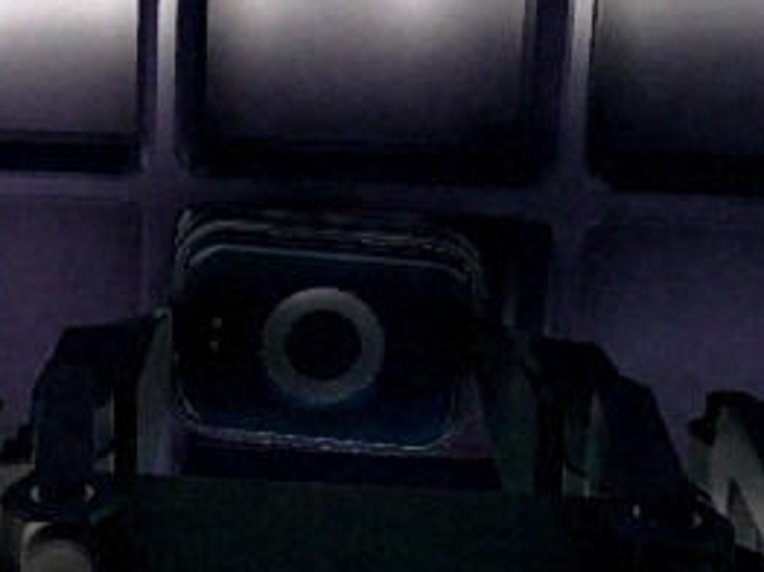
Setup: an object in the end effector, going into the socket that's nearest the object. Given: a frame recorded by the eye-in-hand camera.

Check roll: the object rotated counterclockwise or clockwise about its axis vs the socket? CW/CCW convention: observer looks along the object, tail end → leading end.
clockwise

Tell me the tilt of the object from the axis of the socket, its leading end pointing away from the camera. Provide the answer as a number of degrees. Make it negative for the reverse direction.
-2

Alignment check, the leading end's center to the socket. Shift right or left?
right

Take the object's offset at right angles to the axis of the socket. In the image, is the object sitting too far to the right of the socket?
No

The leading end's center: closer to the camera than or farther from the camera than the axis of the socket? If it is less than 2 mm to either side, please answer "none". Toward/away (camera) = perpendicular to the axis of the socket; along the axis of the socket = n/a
closer

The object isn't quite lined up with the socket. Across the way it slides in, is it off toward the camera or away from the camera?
toward

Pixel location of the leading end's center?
(320, 321)

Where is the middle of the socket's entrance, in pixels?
(356, 359)

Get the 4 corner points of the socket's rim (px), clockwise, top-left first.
(174, 201), (556, 215), (533, 511), (166, 495)

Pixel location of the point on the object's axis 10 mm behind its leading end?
(322, 344)

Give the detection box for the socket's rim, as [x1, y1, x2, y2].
[166, 201, 556, 511]

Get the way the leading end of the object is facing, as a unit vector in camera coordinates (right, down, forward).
[0.05, -0.22, 0.97]

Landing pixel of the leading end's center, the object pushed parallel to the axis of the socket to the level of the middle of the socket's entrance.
(316, 294)
